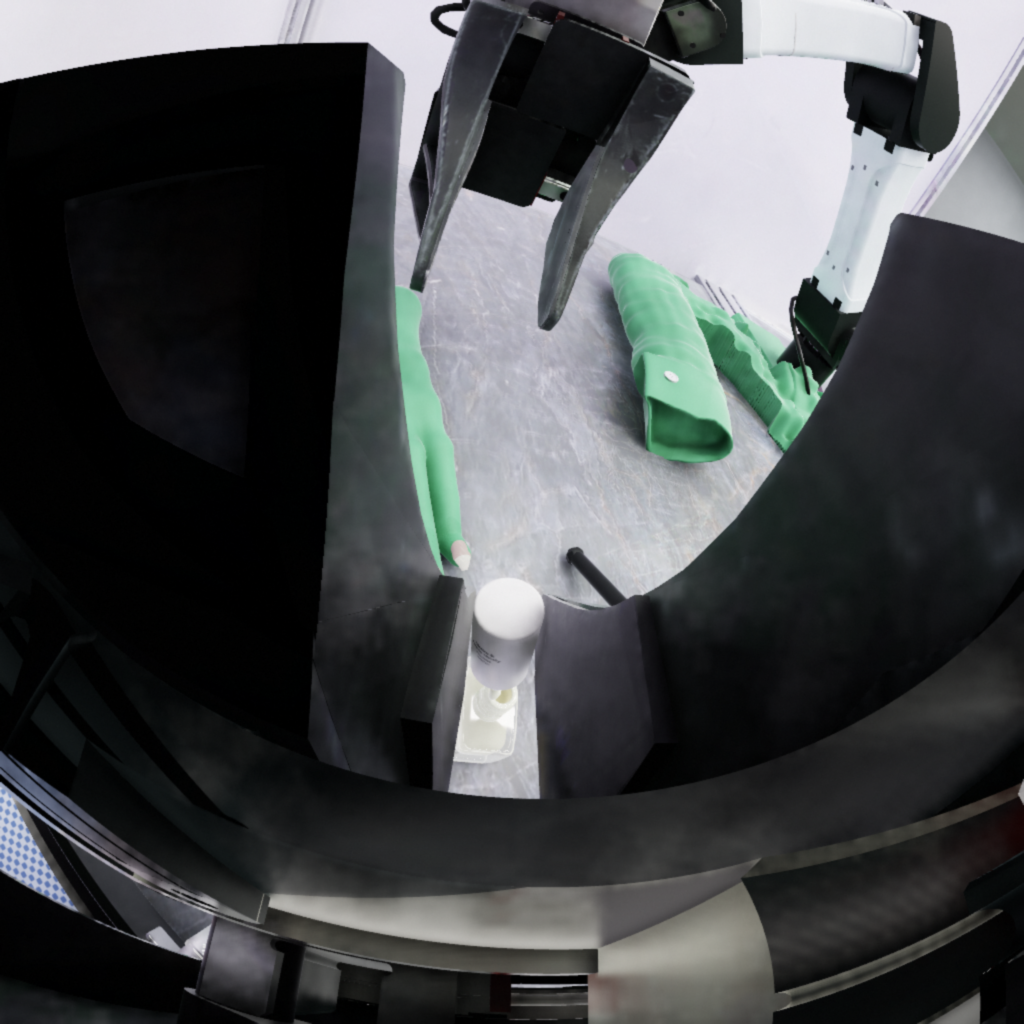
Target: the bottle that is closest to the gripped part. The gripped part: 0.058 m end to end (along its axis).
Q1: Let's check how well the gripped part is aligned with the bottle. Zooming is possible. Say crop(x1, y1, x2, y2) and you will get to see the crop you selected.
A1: crop(440, 660, 550, 770)
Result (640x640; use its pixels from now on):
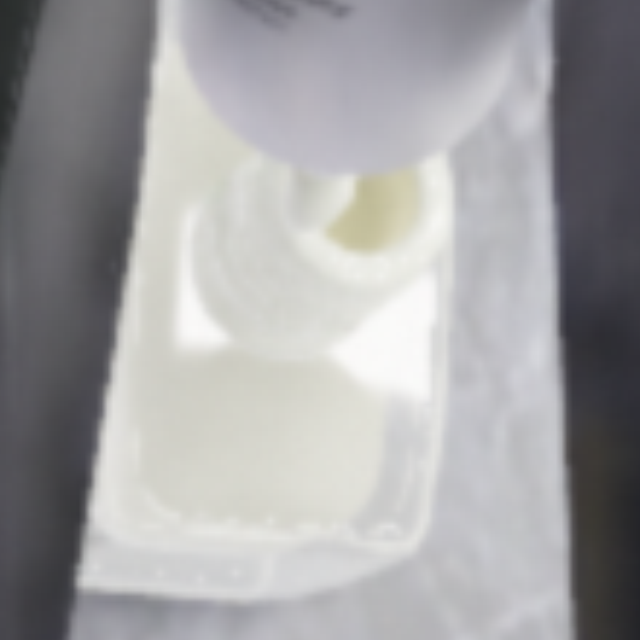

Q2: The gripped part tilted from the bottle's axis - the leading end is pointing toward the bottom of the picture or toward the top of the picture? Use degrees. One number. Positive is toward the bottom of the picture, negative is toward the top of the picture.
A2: 2

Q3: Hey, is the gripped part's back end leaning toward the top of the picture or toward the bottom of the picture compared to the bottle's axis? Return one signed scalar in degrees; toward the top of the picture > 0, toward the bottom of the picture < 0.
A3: 2

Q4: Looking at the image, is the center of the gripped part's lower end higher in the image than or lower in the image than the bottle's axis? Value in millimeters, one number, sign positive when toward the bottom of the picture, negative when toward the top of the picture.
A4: 2.2

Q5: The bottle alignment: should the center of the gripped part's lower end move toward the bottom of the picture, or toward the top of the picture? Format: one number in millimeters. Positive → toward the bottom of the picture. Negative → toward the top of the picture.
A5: -2.2

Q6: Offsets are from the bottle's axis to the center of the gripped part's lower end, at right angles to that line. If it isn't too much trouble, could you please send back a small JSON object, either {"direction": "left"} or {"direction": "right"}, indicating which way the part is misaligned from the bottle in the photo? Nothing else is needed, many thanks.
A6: {"direction": "left"}

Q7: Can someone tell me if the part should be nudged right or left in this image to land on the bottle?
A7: It should be nudged right.

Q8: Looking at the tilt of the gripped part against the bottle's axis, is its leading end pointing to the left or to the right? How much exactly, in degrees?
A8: right, 16°

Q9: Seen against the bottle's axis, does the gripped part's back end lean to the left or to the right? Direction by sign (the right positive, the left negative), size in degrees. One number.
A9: -16

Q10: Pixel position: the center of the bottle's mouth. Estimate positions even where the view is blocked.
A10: (366, 193)

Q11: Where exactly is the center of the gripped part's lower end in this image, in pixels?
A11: (314, 214)

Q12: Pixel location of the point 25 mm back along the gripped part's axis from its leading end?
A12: (344, 37)

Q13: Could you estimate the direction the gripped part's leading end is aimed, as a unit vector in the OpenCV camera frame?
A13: [-0.09, 0.65, 0.76]

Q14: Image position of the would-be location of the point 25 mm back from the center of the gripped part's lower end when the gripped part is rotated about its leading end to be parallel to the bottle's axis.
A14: (493, 64)

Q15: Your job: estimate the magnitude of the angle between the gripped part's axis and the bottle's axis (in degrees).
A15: 16°

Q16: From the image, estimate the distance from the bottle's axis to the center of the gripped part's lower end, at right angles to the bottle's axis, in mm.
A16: 4.1 mm
